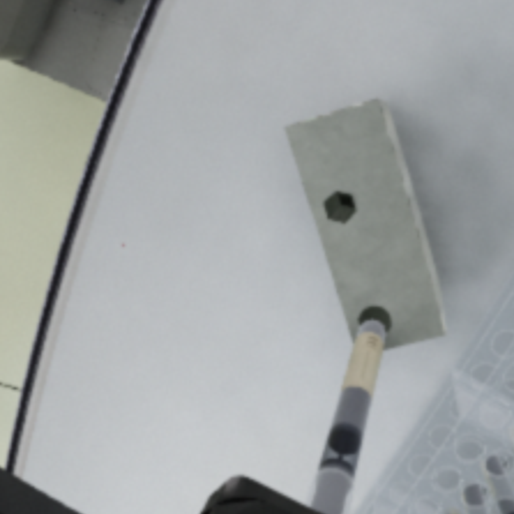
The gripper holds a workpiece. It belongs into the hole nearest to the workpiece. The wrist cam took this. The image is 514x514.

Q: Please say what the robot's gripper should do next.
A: Tilt the workpiece's tail end 11° to the near side, pivoting on its leading end. Shift the workpiece 2.3 mm to the near side. Then guide it straight in.
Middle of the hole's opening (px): (374, 321)
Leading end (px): (372, 329)
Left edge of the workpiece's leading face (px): (360, 326)
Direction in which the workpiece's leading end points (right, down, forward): [0.20, -0.54, 0.82]
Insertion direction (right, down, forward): [0.16, -0.38, 0.91]
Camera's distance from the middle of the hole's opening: 23.5 cm
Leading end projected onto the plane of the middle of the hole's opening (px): (373, 327)
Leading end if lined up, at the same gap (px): (374, 323)
